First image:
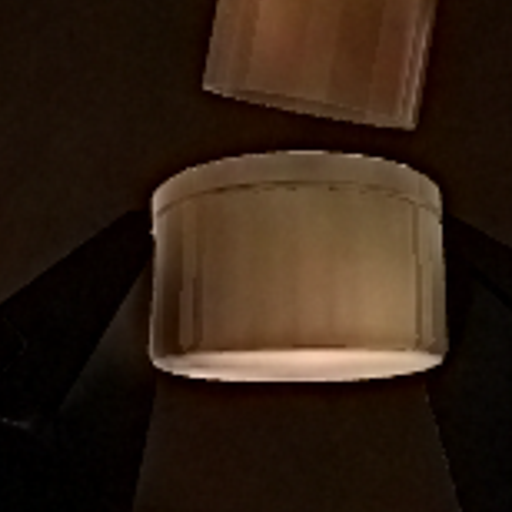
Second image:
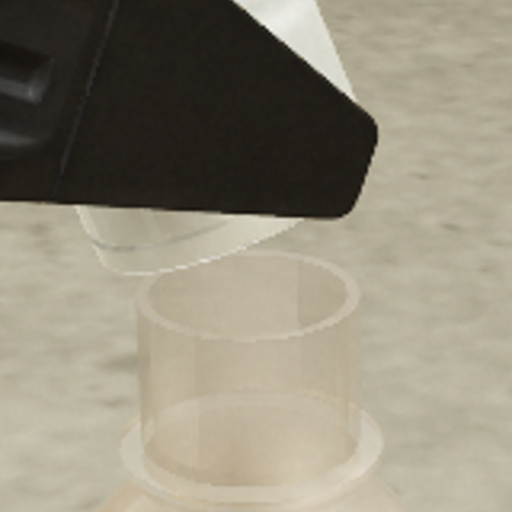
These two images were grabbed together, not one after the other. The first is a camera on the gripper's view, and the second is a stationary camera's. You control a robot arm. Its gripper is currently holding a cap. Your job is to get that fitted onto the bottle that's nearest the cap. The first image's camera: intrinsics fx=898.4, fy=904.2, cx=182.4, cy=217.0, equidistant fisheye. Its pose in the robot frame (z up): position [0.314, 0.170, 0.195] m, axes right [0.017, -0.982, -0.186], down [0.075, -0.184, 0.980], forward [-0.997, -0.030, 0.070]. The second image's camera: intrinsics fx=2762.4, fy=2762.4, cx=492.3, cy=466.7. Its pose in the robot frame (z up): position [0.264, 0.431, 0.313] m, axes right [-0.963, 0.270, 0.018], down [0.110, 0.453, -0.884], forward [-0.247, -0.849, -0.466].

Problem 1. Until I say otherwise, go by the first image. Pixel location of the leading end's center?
[296, 199]
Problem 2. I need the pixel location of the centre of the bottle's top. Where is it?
[309, 107]
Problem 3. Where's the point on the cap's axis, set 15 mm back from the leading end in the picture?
[298, 332]
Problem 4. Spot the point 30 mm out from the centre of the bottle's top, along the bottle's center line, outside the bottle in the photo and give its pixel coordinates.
[258, 365]
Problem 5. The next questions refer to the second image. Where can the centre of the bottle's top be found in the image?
[248, 293]
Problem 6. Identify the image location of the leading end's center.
[238, 204]
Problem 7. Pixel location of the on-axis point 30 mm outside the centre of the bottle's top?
[241, 33]
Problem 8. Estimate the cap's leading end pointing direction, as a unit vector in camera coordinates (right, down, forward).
[0.35, 0.85, 0.39]
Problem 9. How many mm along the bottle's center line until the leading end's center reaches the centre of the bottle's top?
10.4 mm
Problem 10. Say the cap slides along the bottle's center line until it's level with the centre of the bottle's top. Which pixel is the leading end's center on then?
[241, 292]
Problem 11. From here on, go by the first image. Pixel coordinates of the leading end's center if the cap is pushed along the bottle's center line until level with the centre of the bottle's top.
[313, 108]
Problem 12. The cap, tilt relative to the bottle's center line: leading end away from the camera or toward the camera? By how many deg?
Away, 19°
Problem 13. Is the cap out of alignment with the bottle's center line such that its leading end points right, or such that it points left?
Left
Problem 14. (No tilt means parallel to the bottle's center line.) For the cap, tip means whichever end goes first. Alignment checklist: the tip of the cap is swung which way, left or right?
left
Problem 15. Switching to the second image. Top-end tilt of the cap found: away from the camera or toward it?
The top end is tilted 5° away from the camera.
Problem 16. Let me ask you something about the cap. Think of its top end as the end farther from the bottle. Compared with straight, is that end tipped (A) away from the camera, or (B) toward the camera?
A
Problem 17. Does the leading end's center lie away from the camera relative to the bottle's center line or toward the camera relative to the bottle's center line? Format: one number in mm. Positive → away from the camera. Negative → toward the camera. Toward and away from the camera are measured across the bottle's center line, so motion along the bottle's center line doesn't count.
0.3
